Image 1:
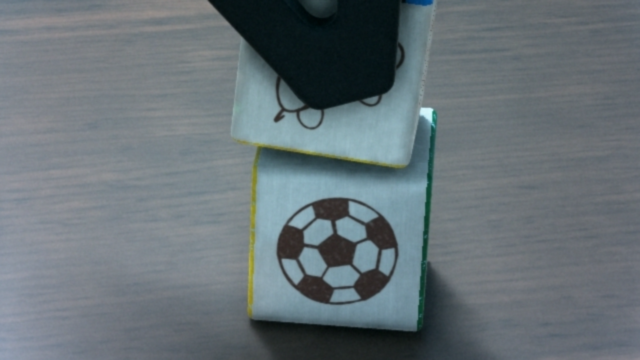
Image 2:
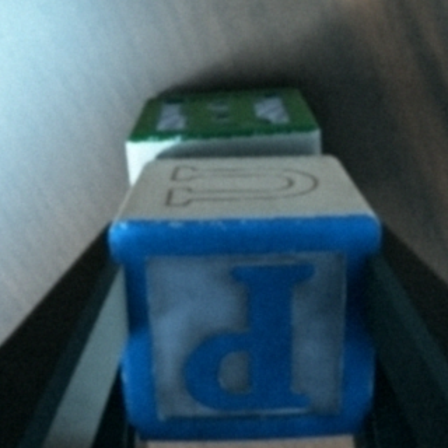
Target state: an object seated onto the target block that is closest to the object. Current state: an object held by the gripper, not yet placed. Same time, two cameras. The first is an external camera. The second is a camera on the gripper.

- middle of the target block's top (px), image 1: [347, 134]
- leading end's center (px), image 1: [328, 122]
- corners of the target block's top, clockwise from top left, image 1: [268, 94], [438, 105], [433, 177], [251, 164]
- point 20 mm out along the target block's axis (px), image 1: [353, 27]
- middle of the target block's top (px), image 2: [229, 224]
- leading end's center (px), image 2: [242, 249]
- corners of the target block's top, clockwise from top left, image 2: [124, 138], [319, 125], [324, 298], [146, 311]
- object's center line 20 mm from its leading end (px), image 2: [245, 304]
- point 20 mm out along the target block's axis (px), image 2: [231, 283]
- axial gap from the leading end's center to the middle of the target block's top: 2.8 mm
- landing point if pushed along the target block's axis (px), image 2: [241, 242]
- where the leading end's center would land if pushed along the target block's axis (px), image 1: [327, 136]
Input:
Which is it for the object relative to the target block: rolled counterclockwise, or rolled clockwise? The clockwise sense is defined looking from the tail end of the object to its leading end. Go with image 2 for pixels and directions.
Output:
clockwise
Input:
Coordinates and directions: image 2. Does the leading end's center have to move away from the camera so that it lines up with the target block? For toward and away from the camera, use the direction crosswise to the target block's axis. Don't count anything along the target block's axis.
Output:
no
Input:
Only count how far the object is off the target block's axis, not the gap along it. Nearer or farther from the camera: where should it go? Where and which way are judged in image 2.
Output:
nearer
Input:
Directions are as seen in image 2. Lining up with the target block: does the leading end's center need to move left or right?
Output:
left
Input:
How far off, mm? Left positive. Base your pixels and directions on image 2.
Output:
-1.8 mm
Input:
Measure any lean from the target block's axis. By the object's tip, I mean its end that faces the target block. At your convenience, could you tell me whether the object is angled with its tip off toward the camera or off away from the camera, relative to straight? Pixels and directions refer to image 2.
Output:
Away
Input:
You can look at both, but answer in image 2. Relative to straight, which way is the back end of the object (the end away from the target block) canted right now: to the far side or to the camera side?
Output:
Camera side
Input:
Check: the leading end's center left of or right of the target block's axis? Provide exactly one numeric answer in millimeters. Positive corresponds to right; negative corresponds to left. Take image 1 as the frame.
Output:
-3.5
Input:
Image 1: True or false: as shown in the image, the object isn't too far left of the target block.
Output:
False
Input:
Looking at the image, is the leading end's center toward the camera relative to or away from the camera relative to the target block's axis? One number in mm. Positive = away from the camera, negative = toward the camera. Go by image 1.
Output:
-1.6
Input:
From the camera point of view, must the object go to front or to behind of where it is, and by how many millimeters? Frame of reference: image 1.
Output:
To behind, 1.6 mm
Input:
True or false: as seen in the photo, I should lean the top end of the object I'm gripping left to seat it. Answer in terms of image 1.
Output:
True
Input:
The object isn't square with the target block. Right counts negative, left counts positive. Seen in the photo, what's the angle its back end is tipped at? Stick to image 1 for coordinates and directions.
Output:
-4°
